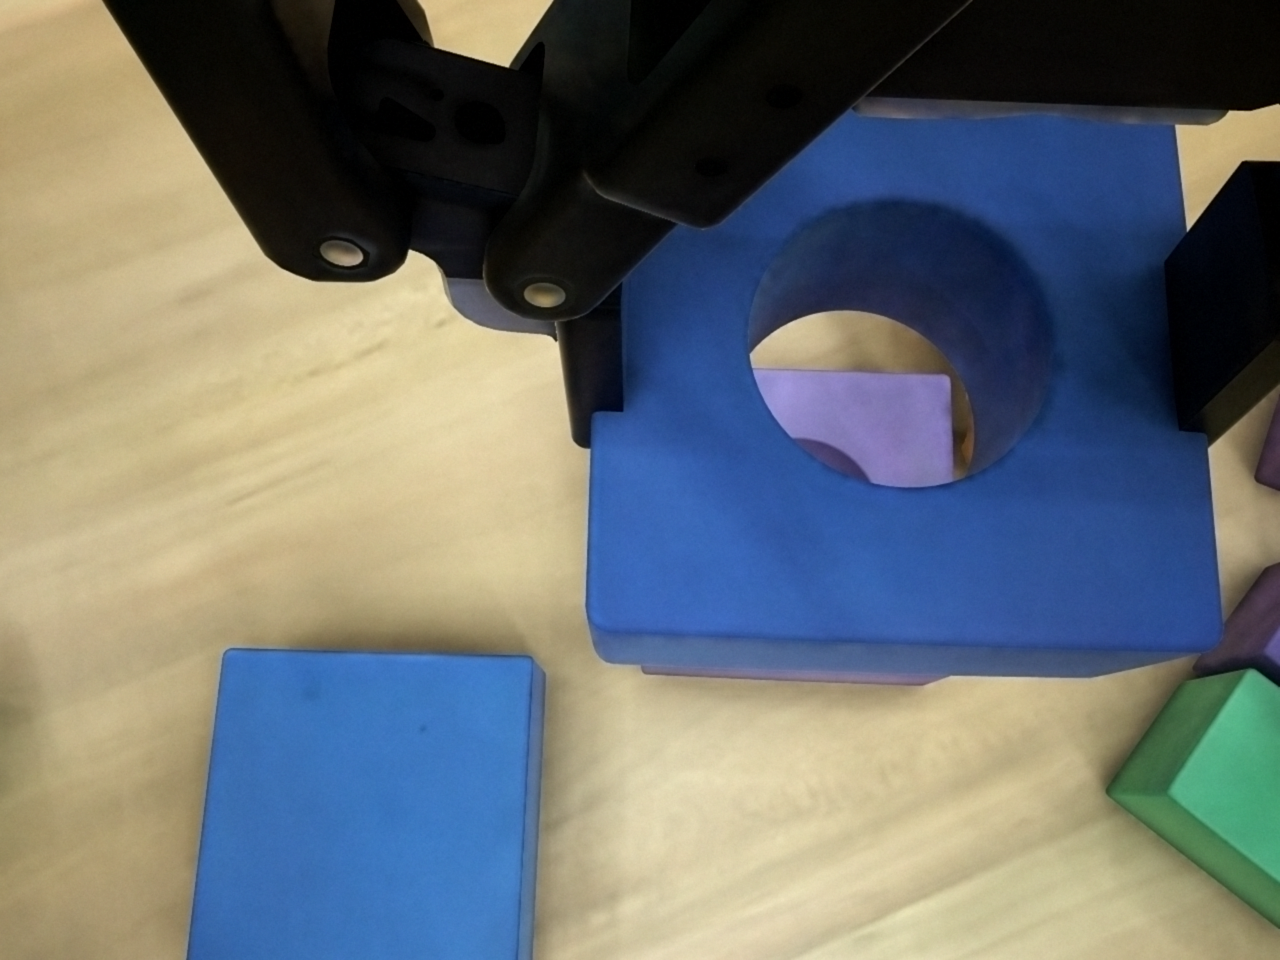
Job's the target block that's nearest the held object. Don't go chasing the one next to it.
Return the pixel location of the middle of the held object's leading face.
[846, 427]
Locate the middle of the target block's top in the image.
[800, 513]
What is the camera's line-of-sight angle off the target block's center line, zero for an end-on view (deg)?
15°
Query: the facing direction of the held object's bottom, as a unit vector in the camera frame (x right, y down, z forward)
[0.00, 0.25, 0.97]
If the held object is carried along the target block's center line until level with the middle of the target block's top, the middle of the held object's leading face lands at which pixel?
[775, 559]
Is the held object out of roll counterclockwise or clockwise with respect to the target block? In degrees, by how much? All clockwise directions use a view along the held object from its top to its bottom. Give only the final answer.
0°
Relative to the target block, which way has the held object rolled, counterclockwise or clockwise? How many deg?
0°
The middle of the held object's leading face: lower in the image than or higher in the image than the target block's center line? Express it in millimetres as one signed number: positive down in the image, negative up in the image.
11.4
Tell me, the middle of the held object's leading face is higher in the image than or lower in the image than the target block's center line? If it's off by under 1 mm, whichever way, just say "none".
lower
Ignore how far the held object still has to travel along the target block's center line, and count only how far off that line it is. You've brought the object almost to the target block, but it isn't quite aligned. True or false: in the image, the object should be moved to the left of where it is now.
False
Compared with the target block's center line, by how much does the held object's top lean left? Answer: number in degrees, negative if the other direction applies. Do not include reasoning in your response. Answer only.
0
